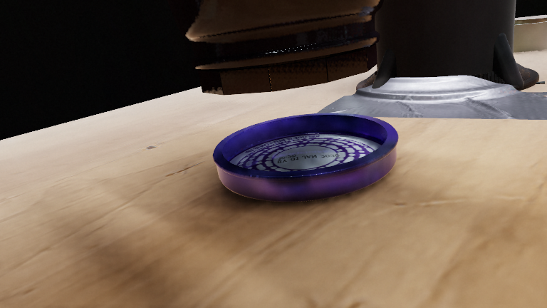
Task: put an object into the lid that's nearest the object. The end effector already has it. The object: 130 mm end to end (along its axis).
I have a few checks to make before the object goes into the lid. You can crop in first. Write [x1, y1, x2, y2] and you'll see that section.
[120, 0, 420, 300]
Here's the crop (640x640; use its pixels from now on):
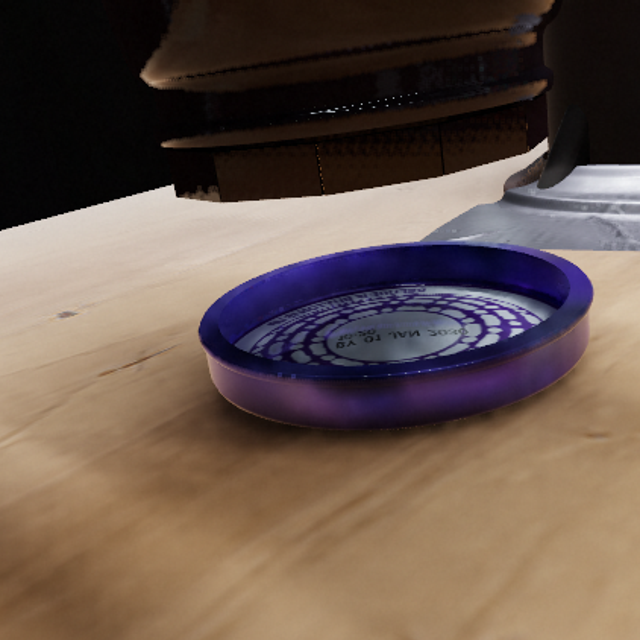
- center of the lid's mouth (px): (390, 295)
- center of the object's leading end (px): (358, 164)
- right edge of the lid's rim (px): (565, 273)
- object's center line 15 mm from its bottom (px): (346, 68)
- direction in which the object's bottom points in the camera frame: [0.14, 0.93, 0.34]
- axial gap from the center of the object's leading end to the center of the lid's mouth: 0.0229 m
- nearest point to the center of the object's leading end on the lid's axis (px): (374, 162)
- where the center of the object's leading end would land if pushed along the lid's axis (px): (374, 297)
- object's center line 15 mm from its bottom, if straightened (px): (346, 68)

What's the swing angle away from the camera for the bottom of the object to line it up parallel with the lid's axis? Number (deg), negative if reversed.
0
